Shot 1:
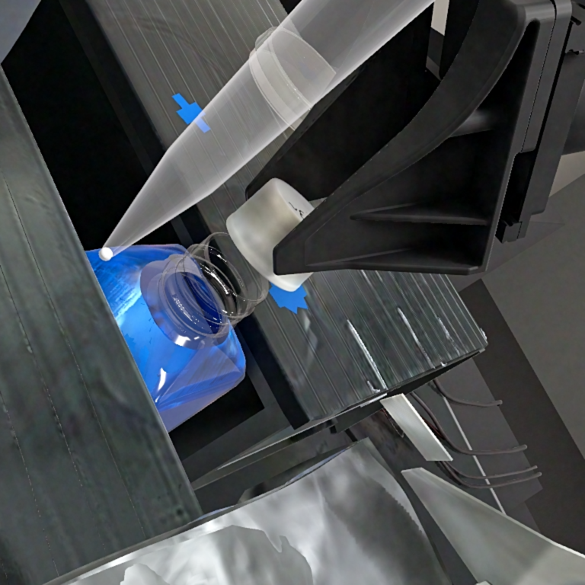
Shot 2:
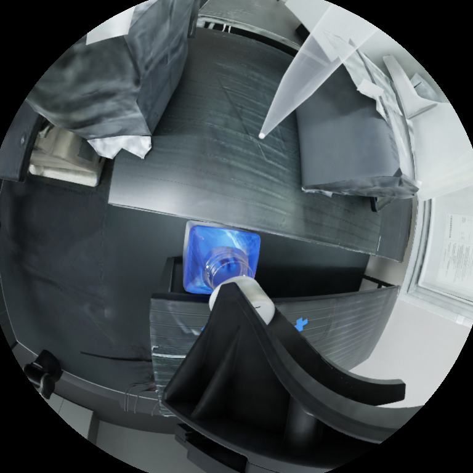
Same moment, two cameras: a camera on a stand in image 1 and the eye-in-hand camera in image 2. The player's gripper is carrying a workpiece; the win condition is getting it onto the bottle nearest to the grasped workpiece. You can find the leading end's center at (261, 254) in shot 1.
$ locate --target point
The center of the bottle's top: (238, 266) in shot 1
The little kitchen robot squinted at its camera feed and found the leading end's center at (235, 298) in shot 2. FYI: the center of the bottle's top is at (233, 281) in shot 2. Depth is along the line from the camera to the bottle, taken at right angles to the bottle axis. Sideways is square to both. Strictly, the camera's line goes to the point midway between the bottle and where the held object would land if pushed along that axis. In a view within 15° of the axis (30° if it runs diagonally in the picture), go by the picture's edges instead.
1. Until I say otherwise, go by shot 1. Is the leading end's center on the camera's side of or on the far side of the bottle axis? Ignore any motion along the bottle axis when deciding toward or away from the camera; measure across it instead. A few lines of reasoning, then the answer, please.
Shot 1: leading end at (261, 254), bottle at (238, 266)
Shot 2: leading end at (235, 298), bottle at (233, 281)
Let g be the gap along the axis, d the offset away from shot 1's camera, and s the offset downward in shot 1
s ≈ 2.1 mm
In shot 1 it looks 10.6 mm out along the axis: 0.84 g + 0.55 d = 10.6
In shot 2 it looks 11.0 mm out along the axis: 0.47 g + 0.81 d - 0.35 s = 11.0
Solving: g = 5.1 mm, d = 11.6 mm
Answer: Far side
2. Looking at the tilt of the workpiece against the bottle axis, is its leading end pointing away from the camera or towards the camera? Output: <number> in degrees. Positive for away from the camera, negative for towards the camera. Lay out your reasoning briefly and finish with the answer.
If it were straight, the workpiece would be seen about 59° from end-on
It's seen about 73° from end-on
Its rear end leans 73 - 59 = 14° away from the camera, so its leading end points towards the camera
Answer: -14
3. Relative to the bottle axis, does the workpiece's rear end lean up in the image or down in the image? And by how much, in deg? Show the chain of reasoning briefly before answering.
Leading end at (261, 254)
20 mm back along its center line: (296, 221)
If it were straight, that would be at (295, 226)
The difference has a component of 3.1 px up in the image
At about 2.51 px/mm, that's 3.1 / 2.51 = 1.2 mm
Its rear end leans asin(1.2 / 20) = 3° that way, so its leading end points down in the image
Answer: Up, 3°
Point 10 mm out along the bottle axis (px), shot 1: (255, 252)
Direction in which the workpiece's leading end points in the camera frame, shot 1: [-0.71, 0.64, 0.30]
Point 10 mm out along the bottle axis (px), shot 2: (237, 286)
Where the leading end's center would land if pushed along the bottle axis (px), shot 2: (233, 295)
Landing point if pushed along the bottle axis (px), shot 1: (253, 260)
